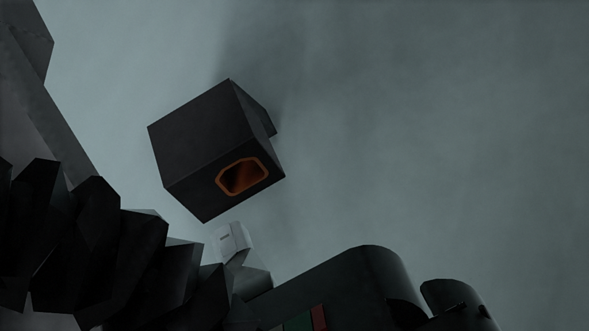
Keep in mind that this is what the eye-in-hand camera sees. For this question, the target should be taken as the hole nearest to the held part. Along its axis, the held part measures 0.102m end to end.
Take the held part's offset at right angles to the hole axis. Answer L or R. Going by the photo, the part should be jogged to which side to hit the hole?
R

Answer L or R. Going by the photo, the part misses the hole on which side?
L

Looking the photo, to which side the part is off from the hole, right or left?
Left

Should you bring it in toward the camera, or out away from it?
In toward the camera

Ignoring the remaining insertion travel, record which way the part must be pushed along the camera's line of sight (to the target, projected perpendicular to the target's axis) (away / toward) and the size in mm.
Toward, 13.1 mm

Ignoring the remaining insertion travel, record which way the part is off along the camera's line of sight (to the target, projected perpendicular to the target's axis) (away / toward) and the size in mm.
Away, 13.1 mm
